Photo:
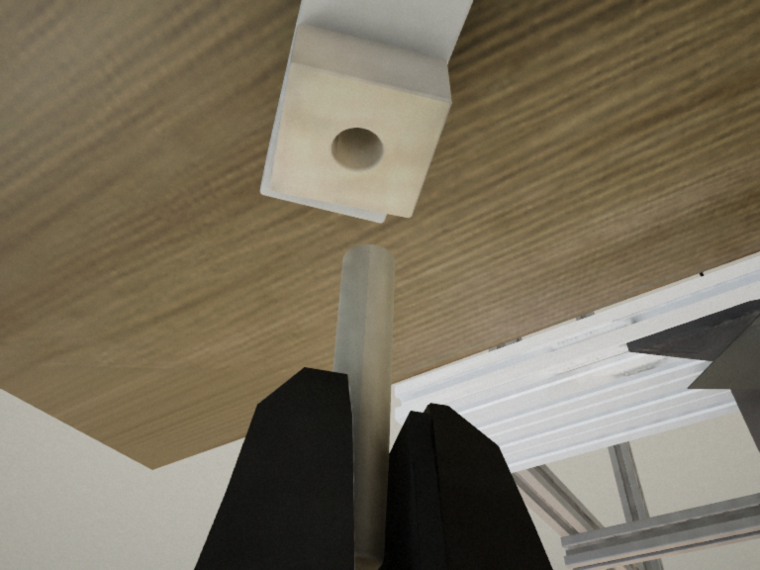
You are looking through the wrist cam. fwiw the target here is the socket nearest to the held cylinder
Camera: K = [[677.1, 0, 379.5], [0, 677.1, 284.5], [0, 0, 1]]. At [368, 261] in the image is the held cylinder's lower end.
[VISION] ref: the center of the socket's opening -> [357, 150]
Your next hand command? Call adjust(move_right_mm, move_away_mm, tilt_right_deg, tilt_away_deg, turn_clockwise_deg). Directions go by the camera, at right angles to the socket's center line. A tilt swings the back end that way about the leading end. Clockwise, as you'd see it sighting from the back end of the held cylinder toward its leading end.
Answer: adjust(-2.8, -3.5, 1, -5, 0)
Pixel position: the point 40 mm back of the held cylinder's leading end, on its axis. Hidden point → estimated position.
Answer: [354, 493]
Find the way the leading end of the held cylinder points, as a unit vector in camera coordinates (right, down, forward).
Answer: [0.04, -0.79, 0.61]
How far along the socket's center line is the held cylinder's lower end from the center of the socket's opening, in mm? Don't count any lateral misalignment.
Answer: 26.0 mm
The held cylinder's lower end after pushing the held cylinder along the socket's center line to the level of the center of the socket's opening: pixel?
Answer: [371, 166]
